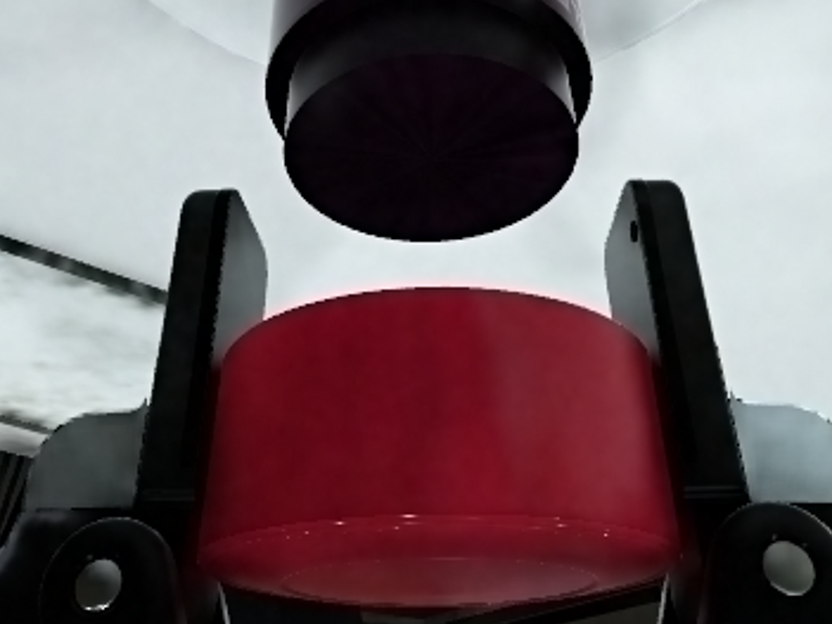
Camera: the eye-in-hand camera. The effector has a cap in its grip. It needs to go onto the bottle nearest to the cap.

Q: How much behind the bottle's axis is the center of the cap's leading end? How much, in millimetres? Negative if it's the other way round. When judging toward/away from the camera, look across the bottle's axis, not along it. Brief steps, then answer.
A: Leading end at (435, 376), bottle at (431, 160)
Gap along the axis ≈ 33.0 mm
Pushed straight on, it lands at (427, 161)
Its miss has a component of 1.2 px away from the viewer
Scale that way ≈ 4.42 px/mm
Offset = 1.2 / 4.42 = 0.3 mm
So: 0.3
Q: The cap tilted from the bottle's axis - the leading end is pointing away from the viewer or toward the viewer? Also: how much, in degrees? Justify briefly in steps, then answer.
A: If it were straight, the cap would be seen about 65° from end-on
It's seen about 70° from end-on
Its tail end leans 70 - 65 = 5° away from the viewer, so its leading end points toward the viewer
So: toward, 5 deg
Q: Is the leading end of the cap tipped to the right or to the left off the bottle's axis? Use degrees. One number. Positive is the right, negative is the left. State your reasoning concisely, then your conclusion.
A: Leading end at (435, 376)
20 mm back along its center line: (438, 561)
If it were straight, that would be at (441, 557)
The difference has a component of 3.6 px to the left
At about 9.55 px/mm, that's 3.6 / 9.55 = 0.4 mm
Its tail end leans asin(0.4 / 20) = 1° that way, so its leading end points to the right
So: 1
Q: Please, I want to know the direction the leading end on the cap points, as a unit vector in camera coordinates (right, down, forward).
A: [0.00, -0.83, 0.56]
